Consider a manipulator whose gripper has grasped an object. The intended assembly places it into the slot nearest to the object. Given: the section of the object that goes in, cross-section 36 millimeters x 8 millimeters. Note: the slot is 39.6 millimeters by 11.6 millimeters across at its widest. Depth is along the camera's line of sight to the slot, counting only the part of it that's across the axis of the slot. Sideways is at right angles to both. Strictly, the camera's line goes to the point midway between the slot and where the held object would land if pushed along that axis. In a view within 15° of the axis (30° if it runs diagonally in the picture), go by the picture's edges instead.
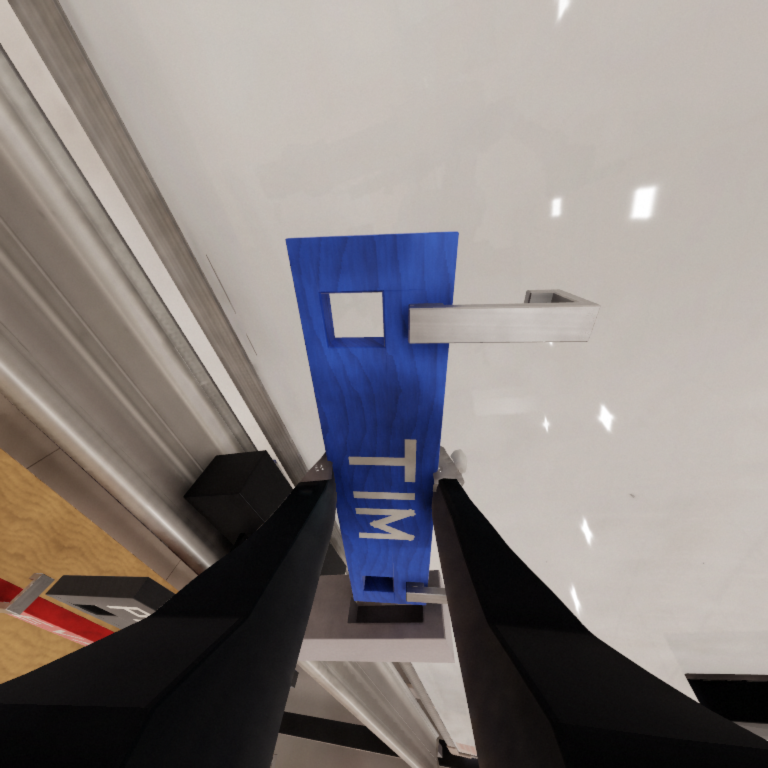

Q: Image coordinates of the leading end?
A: (390, 593)
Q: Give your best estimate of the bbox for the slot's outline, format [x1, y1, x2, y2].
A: [347, 594, 423, 623]
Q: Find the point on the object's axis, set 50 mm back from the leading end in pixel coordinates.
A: (387, 535)
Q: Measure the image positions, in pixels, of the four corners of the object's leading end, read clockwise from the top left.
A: (356, 582), (425, 586), (426, 605), (353, 601)
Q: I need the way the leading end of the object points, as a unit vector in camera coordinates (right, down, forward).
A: [0.04, 0.87, 0.49]
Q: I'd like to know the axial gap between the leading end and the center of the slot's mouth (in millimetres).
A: 9.3 mm
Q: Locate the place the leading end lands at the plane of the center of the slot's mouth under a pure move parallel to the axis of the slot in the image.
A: (394, 601)
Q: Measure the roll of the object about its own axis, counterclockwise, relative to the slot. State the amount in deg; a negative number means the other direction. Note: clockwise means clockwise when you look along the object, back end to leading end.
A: 0
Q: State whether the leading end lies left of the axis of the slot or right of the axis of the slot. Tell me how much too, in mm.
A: Right, 5.6 mm
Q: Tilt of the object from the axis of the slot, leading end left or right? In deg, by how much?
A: Left, 12°
